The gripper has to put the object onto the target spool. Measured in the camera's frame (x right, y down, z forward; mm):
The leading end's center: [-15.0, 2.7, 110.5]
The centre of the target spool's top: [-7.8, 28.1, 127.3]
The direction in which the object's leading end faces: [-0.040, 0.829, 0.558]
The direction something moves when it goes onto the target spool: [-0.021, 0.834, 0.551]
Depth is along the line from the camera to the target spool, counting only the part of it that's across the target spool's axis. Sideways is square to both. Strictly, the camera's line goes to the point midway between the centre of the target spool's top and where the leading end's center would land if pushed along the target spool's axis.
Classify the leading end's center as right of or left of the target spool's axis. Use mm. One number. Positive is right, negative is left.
-8

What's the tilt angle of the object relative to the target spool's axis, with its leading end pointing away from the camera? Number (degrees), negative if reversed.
0.6

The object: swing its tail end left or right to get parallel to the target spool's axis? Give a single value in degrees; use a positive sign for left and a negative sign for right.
1.1
